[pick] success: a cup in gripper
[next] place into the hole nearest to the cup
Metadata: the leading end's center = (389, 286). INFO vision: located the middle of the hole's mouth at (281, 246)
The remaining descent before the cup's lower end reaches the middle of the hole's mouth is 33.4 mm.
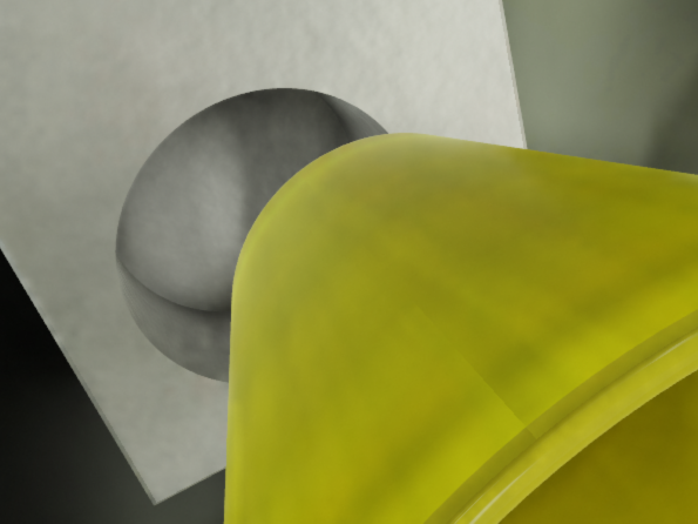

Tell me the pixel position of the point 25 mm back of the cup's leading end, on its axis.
(447, 355)
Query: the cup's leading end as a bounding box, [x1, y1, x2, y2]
[231, 131, 528, 421]
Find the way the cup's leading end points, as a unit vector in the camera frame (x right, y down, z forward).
[-0.31, -0.34, 0.89]
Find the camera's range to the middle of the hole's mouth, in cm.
14.9 cm
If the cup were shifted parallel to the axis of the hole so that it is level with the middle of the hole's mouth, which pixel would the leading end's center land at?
(323, 225)
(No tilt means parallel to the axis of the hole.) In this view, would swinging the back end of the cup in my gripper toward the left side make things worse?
Yes
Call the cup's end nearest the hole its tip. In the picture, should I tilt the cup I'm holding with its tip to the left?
Yes
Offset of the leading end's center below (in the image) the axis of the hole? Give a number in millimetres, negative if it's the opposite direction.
-3
